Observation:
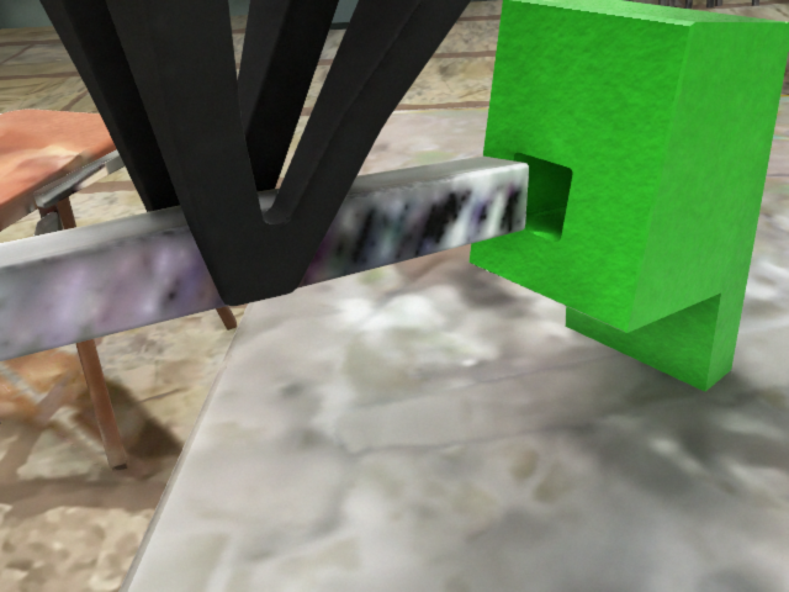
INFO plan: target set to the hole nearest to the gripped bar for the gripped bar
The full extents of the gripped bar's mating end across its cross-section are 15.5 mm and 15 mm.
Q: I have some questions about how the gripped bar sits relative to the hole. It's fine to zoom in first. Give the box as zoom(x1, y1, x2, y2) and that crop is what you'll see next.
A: zoom(280, 10, 630, 360)
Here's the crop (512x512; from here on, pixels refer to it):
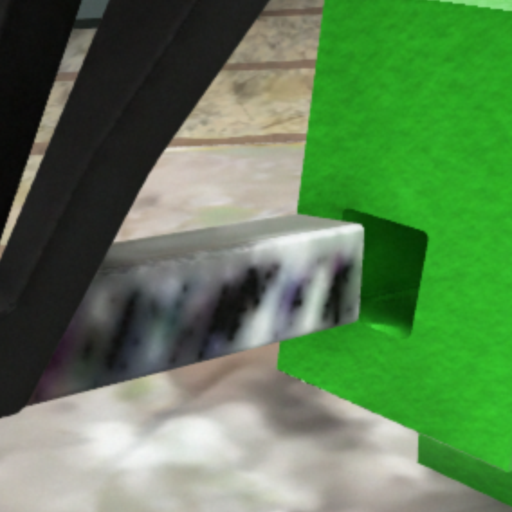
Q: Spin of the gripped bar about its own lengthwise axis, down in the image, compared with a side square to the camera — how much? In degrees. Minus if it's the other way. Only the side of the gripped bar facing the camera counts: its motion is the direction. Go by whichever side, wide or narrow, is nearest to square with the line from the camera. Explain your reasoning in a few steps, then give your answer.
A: Across its leading end, its midline runs from (326, 313) to (330, 217)
Square to the camera, that would run from (338, 314) to (319, 218)
So it's rolled about 18° down in the image
Final answer: 18
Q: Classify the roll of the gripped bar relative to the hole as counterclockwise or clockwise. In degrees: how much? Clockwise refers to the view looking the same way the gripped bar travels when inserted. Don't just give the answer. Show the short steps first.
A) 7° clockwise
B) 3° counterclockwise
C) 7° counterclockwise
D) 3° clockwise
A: Across its leading end, its midline runs from (326, 313) to (330, 217)
Matched to the hole, that would run from (322, 312) to (335, 218)
So it's rolled about 7° counterclockwise
Final answer: C
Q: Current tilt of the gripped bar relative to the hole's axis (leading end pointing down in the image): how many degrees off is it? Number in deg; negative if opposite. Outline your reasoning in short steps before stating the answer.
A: Leading end at (328, 266)
30 mm back along its center line: (188, 296)
If it were straight, that would be at (188, 294)
The difference has a component of 2.9 px down in the image
At about 7.16 px/mm, that's 2.9 / 7.16 = 0.4 mm
Its tail end leans asin(0.4 / 30) = 1° that way, so its leading end points up in the image
Final answer: -1
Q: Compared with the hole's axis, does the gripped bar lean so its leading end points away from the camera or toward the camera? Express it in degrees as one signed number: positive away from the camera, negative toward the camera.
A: 0
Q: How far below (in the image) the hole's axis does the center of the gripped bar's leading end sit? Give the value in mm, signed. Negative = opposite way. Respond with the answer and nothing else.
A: -2.6
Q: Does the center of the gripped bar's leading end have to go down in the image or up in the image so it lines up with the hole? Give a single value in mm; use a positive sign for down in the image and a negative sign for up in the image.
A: 2.6
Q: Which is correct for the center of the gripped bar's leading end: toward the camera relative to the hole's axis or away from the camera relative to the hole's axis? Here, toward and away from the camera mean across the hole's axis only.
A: Away
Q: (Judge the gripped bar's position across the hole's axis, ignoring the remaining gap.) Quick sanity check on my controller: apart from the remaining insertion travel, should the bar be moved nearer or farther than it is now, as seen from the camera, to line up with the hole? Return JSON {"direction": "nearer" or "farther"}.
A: {"direction": "nearer"}
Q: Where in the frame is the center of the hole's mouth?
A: (376, 273)
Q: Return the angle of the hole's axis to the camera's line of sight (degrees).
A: 39°
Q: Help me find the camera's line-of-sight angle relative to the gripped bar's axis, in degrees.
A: 42°
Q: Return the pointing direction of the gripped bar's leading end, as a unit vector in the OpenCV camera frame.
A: [0.74, -0.22, 0.63]
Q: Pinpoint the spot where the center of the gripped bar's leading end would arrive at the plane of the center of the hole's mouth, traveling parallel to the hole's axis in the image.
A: (348, 262)
